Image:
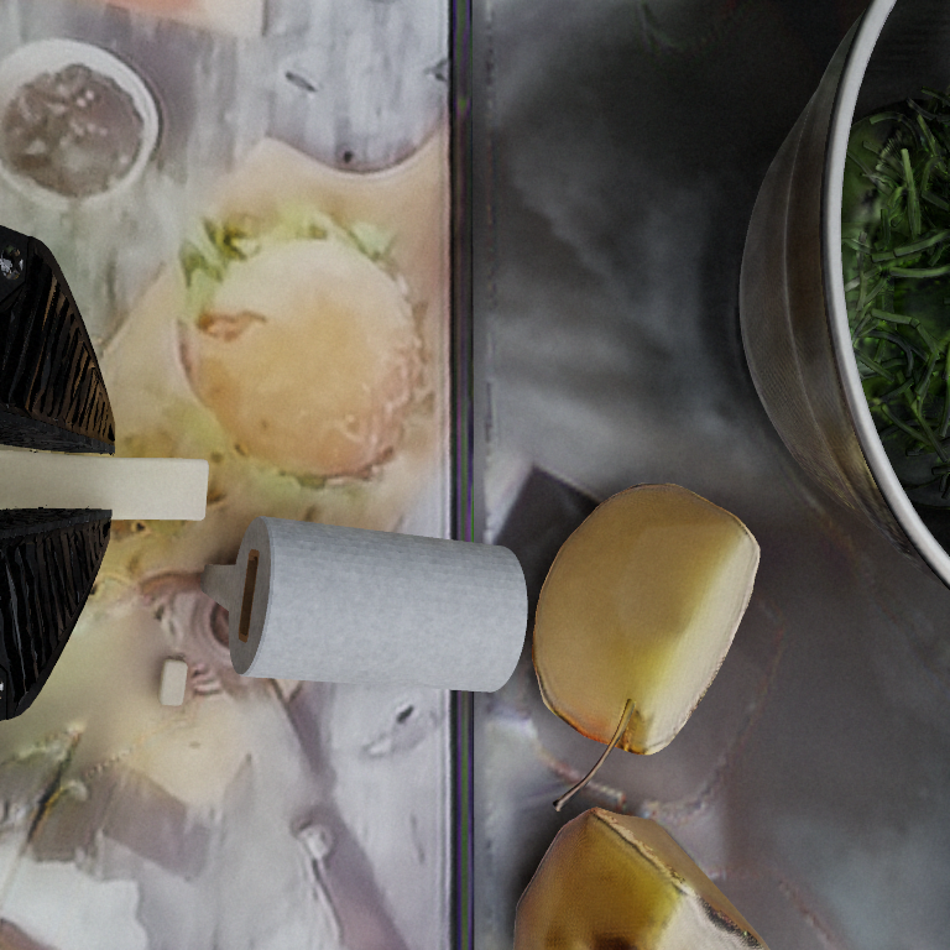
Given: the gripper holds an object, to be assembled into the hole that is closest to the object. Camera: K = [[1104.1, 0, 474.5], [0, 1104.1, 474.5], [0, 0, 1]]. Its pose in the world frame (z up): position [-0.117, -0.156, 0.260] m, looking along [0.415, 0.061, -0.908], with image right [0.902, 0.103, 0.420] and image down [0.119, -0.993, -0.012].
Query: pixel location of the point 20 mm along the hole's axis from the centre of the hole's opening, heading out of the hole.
(138, 584)
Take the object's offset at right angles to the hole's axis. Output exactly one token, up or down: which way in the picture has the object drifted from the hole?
up
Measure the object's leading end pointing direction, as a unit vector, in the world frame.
[1.00, 0.08, 0.04]
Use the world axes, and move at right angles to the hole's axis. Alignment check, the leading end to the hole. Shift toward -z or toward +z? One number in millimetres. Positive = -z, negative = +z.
-6.3
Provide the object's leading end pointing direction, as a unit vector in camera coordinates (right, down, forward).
[0.92, 0.04, 0.38]
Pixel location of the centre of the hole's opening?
(248, 595)
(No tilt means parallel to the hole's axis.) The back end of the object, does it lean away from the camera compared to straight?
Yes
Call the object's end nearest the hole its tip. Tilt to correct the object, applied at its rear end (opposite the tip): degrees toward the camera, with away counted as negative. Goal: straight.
2.4°
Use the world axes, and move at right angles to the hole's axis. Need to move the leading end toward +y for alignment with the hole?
no
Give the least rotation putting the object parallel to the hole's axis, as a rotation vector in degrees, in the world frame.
[0, 2, -6]
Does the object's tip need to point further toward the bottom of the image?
Yes
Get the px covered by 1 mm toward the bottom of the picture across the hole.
5.4
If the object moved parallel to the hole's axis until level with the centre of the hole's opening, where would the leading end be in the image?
(253, 496)
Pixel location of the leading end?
(207, 489)
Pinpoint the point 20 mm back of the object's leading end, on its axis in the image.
(95, 485)
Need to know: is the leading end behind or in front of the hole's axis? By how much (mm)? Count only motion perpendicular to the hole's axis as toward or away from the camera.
5.9 mm behind
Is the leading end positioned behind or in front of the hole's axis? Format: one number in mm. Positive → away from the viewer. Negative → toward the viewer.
5.9
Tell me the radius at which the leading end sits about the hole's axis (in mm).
19.6
